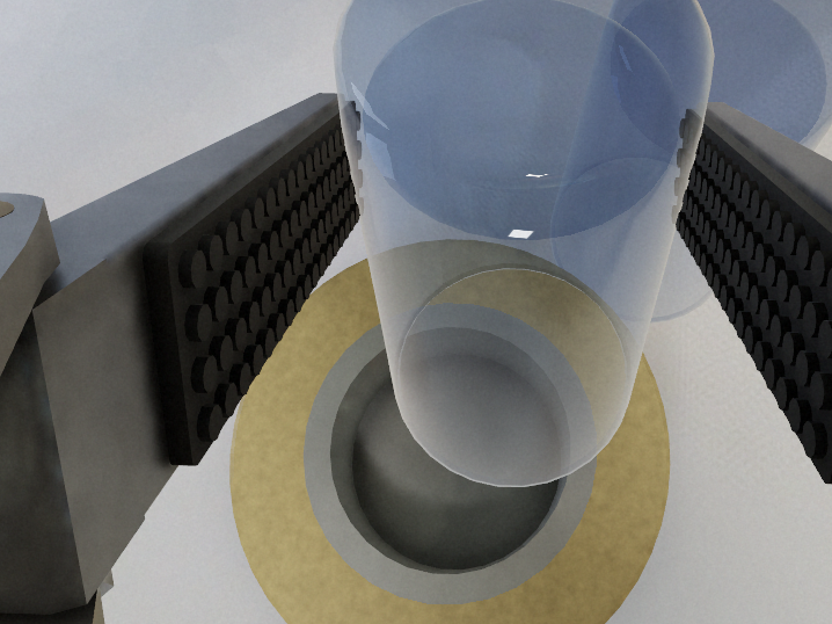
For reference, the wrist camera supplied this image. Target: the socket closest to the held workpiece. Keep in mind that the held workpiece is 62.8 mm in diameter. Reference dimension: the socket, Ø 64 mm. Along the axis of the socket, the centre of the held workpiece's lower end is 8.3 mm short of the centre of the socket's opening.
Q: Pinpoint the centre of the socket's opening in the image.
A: [450, 444]
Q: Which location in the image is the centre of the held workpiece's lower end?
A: [512, 369]
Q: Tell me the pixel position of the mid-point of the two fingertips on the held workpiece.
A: [518, 161]
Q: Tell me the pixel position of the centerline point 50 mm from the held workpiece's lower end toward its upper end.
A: [515, 278]
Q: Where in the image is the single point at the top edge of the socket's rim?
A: [453, 326]
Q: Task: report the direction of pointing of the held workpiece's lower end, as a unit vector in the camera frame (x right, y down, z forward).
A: [0.00, 0.52, 0.85]
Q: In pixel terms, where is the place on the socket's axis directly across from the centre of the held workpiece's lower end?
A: [448, 440]
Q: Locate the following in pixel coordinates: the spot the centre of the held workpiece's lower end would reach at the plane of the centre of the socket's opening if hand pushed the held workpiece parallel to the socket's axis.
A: [512, 375]
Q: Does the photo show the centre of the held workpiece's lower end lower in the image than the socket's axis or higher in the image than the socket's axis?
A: higher
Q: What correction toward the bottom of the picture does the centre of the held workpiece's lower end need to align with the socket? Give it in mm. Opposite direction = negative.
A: +18.5
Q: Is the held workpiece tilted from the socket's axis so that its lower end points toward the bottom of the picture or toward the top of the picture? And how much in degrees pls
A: down, 11°
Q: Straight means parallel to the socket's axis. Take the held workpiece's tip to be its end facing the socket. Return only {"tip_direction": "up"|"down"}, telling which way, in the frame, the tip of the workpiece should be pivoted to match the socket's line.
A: {"tip_direction": "up"}
